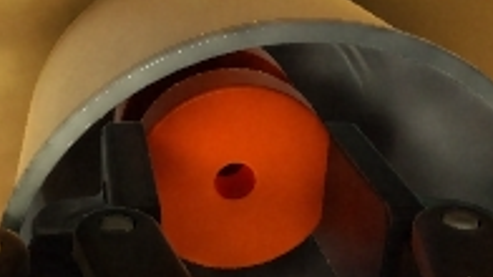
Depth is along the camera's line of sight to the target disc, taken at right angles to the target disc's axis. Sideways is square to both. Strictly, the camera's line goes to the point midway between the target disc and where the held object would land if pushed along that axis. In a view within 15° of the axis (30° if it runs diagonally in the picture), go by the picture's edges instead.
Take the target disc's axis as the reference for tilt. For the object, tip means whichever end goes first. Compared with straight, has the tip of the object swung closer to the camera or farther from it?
farther

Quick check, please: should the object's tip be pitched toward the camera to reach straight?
Yes

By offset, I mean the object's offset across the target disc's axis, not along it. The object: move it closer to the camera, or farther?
Closer

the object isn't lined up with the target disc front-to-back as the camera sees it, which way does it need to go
forward, toward the camera

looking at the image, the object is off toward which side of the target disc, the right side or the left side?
the right side

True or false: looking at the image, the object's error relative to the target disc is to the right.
True

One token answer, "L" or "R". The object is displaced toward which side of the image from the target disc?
R
